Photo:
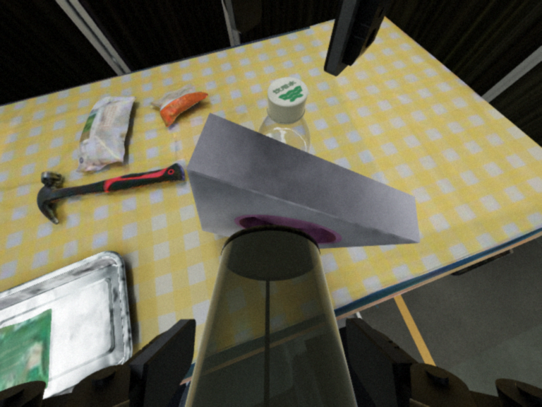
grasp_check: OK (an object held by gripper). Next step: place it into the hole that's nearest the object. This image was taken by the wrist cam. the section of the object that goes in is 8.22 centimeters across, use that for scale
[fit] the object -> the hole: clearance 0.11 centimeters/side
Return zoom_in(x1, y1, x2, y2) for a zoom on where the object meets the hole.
zoom_in(120, 107, 420, 407)
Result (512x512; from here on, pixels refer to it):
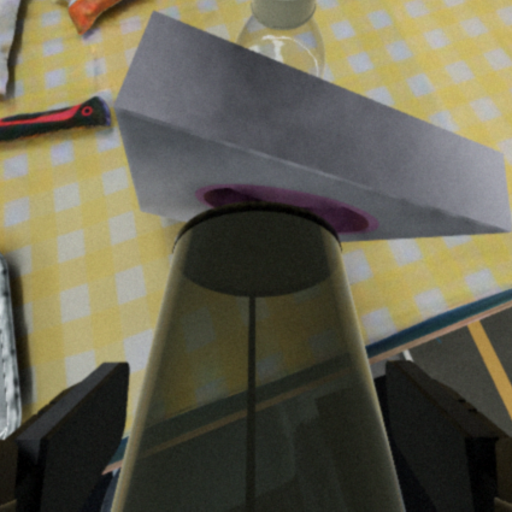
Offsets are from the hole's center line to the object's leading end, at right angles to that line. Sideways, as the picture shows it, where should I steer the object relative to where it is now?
Further right
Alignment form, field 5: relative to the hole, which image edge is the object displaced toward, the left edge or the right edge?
Left edge
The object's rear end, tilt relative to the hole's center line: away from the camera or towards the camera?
Towards
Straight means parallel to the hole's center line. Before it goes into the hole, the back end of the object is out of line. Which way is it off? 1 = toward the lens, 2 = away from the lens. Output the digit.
1
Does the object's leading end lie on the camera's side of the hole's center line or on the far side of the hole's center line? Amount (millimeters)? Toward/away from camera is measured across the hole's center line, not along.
Hard to tell from this view: probably between 9.0 mm to the camera's side and 5.0 mm to the far side. A closer look or another angle would help.
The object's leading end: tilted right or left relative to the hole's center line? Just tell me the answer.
Left
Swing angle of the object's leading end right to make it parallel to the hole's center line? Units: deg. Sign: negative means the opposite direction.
10
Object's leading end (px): (257, 253)
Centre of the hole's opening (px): (282, 214)
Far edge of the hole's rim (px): (278, 226)
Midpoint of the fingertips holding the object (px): (257, 389)
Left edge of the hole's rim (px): (204, 200)
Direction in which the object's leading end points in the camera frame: [0.00, -0.68, 0.73]
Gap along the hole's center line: 21.6 mm
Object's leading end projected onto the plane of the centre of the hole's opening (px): (264, 211)
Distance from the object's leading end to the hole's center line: 9.7 mm
